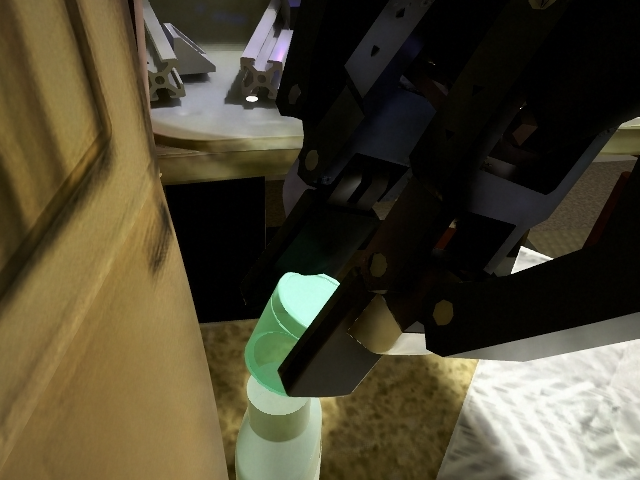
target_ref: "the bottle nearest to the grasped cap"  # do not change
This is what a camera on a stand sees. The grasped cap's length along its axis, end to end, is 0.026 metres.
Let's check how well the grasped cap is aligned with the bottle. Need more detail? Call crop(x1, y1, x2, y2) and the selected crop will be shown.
crop(170, 270, 370, 470)
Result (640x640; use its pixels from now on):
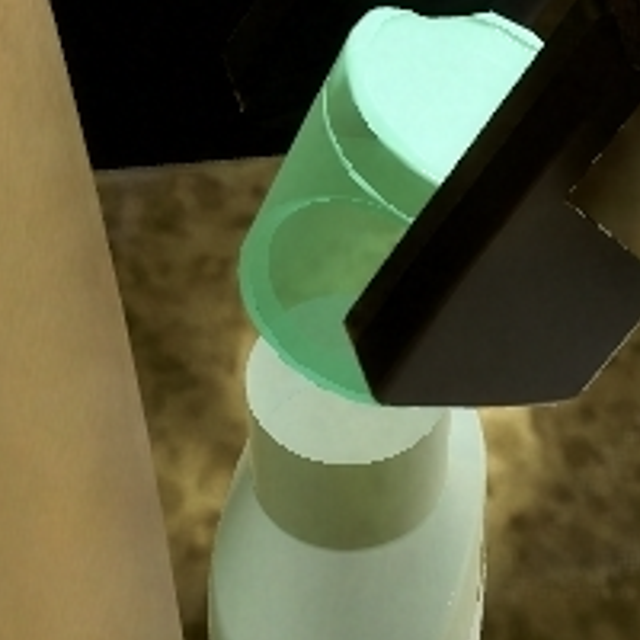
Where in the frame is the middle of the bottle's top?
[349, 375]
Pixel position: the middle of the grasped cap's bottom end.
[361, 299]
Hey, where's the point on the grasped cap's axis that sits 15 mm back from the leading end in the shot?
[428, 183]
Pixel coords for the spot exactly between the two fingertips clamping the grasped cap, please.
[384, 228]
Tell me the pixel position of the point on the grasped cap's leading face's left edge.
[235, 268]
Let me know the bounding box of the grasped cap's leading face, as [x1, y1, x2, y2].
[237, 197, 482, 409]
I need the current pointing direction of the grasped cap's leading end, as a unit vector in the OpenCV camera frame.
[-0.39, 0.73, 0.56]
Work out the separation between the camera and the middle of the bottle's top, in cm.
18.3 cm
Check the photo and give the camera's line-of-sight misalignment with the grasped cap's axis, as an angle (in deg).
45°
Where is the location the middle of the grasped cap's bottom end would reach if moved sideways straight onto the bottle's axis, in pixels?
[349, 340]
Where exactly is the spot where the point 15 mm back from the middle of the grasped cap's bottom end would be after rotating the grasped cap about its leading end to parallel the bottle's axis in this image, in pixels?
[362, 182]
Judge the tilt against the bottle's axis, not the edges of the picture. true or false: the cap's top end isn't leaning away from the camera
false
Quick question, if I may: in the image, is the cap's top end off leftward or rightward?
It is off 21° rightward.
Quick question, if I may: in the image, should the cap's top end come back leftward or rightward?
It should come back 21° leftward.
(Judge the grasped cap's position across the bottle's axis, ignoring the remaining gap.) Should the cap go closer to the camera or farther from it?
Closer
